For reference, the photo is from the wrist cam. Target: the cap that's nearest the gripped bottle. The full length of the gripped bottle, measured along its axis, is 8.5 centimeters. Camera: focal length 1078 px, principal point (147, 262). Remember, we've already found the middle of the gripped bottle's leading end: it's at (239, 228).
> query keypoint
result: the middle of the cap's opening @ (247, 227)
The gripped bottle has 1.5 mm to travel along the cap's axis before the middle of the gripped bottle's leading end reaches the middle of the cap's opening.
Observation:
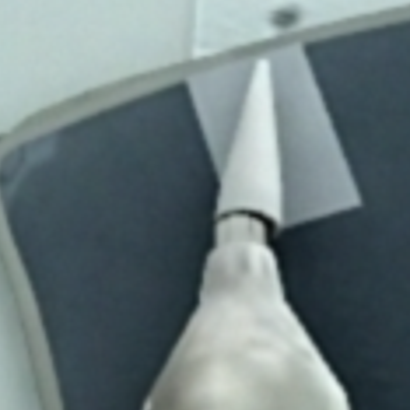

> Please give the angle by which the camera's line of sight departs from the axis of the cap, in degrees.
58 degrees

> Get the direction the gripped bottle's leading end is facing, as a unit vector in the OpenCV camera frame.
[0.02, -0.85, 0.53]

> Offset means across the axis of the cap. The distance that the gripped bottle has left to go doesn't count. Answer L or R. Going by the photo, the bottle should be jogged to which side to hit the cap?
R

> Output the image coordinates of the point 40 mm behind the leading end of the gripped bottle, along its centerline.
(244, 382)

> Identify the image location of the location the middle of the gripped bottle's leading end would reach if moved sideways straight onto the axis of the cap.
(246, 232)

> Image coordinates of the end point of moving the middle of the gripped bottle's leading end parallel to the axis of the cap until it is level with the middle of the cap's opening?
(240, 223)

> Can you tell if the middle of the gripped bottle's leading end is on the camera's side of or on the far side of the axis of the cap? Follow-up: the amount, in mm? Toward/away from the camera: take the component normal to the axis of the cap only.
Camera's side, 1.4 mm

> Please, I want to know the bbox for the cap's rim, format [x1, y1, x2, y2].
[219, 211, 275, 242]
